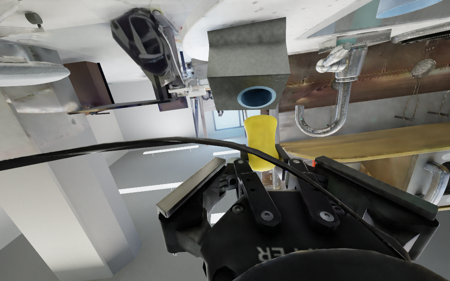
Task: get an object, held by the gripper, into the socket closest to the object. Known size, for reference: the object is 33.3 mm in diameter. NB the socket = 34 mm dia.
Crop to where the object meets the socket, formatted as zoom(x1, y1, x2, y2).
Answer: zoom(180, 40, 330, 190)
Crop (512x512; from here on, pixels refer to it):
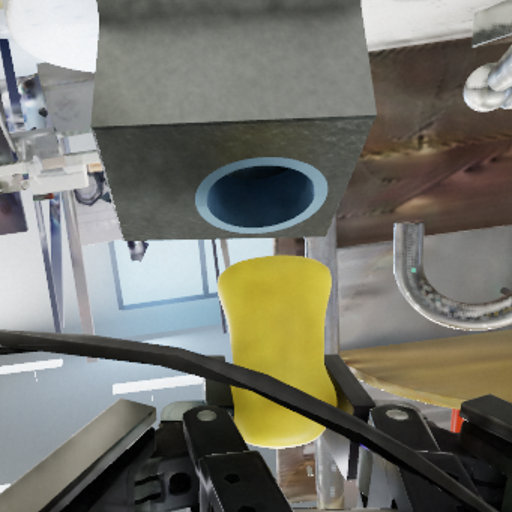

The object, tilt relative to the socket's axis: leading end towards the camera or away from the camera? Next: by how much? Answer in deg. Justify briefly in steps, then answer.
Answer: If it were straight, the object would be seen about 63° from end-on
It's seen about 71° from end-on
Its rear end leans 71 - 63 = 8° away from the camera, so its leading end points towards the camera
Answer: Towards, 8 degrees

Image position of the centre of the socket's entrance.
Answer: (259, 199)

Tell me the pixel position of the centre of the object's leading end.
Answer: (271, 273)

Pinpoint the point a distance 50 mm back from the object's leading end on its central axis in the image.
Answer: (280, 441)

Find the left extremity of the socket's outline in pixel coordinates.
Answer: (206, 204)

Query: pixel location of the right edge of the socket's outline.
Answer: (315, 193)

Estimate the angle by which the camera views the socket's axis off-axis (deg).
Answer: 56 degrees

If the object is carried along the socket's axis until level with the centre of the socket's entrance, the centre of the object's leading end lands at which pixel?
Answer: (268, 198)
